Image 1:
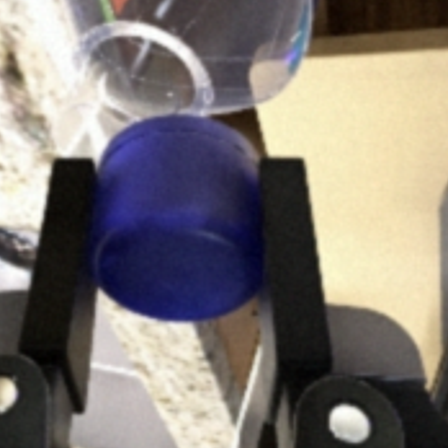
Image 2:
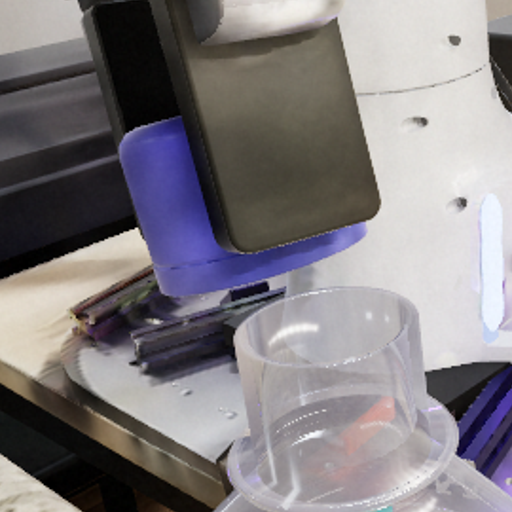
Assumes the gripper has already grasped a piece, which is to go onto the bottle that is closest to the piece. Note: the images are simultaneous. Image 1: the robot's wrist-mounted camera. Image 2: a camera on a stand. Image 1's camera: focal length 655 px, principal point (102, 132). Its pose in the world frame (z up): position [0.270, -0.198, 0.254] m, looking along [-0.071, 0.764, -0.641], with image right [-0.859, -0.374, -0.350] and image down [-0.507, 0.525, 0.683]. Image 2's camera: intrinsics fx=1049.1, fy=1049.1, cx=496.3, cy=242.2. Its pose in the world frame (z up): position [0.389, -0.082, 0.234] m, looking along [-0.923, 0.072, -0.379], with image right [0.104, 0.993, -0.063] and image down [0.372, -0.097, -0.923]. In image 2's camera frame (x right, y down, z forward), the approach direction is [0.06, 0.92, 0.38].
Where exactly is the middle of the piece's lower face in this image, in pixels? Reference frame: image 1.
(179, 175)

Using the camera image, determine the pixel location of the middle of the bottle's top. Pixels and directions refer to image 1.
(108, 145)

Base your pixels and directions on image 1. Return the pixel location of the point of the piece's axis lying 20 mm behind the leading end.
(176, 262)

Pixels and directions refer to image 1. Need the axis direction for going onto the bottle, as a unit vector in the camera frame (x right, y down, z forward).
[0.35, -0.68, 0.64]

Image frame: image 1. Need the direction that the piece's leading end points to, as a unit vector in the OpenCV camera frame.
[0.10, -0.67, 0.73]

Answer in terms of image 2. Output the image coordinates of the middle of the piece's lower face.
(266, 261)

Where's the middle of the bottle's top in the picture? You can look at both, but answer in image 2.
(327, 324)

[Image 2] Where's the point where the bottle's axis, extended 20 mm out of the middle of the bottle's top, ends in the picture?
(308, 187)

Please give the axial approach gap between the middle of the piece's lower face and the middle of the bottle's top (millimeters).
5 mm

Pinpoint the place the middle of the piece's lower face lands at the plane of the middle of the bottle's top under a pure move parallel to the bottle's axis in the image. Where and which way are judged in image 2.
(271, 290)

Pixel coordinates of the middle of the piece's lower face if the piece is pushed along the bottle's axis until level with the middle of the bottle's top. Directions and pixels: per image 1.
(186, 157)

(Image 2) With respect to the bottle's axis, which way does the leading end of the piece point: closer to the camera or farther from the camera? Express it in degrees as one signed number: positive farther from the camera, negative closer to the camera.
-13

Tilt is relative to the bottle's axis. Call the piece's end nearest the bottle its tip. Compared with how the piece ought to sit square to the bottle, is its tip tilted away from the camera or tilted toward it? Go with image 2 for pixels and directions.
Toward it

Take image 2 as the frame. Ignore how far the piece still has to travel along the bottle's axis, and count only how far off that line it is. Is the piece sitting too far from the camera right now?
Yes

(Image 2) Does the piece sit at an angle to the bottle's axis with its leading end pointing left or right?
Right

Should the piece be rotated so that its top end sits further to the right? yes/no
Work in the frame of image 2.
yes

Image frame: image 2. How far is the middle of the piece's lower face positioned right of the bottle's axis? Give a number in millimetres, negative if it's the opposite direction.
-7

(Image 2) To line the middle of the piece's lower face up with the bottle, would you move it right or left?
Right
